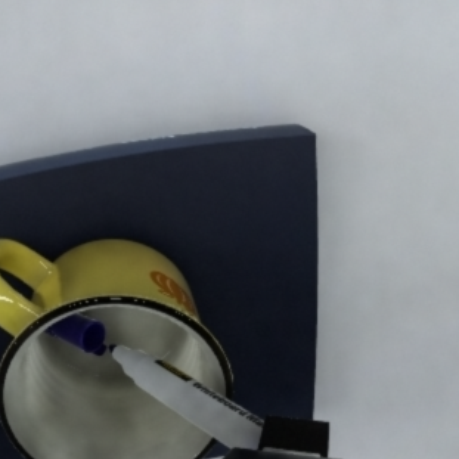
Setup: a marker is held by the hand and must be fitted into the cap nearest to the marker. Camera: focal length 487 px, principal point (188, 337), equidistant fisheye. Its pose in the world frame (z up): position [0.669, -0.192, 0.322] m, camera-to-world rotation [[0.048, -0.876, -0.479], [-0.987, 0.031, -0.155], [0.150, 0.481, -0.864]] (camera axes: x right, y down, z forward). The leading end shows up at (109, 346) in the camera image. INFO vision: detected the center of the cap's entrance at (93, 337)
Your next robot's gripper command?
Swing the marker's rear end 6° up in the image and 6° away from the camera, pivoting on its leading end. Shift the marker 4.6 mm toward the camera. Then push it straight in.

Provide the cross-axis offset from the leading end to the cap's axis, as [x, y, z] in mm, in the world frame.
[3.5, 2.5, 2.0]

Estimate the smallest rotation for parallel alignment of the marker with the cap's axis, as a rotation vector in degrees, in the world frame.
[8, 1, 1]

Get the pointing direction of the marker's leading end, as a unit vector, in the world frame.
[-0.03, 0.56, -0.83]

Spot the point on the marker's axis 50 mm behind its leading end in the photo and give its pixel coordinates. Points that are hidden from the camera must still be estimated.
(180, 392)

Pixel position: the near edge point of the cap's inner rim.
(84, 333)

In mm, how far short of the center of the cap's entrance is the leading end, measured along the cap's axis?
7.4 mm

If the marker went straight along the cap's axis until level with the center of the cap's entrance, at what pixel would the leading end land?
(99, 341)

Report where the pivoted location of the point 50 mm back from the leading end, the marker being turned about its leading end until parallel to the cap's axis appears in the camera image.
(193, 382)
